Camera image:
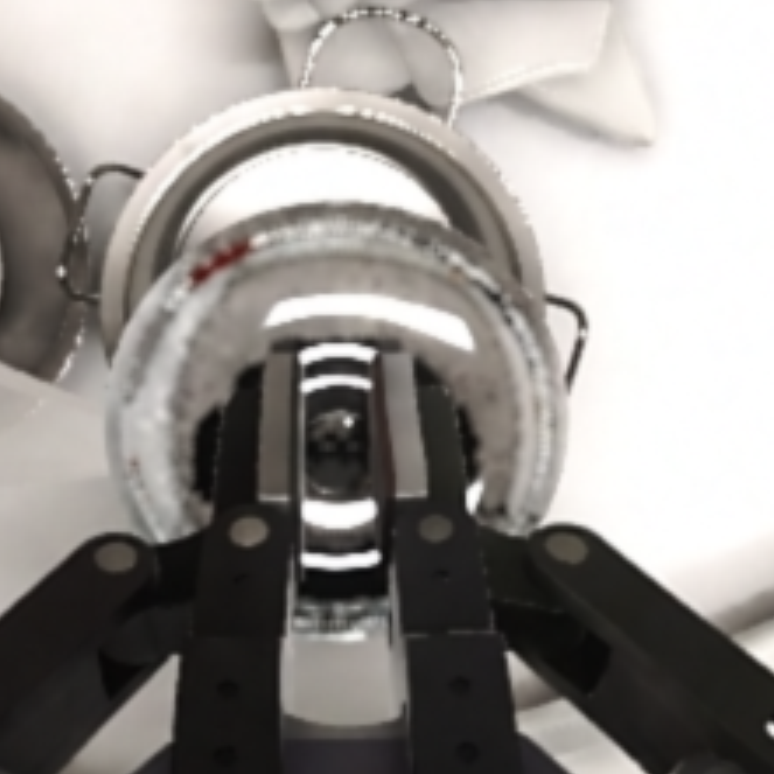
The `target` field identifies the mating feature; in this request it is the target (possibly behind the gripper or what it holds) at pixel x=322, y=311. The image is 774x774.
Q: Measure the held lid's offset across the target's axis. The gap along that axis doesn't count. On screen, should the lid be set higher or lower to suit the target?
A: higher
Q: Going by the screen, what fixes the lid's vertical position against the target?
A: Bring it higher
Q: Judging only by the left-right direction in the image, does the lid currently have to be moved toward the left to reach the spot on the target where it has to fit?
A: Yes
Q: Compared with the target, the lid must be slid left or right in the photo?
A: Left
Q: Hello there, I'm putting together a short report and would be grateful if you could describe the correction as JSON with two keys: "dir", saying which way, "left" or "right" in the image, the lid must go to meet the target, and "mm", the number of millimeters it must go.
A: {"dir": "left", "mm": 2.8}
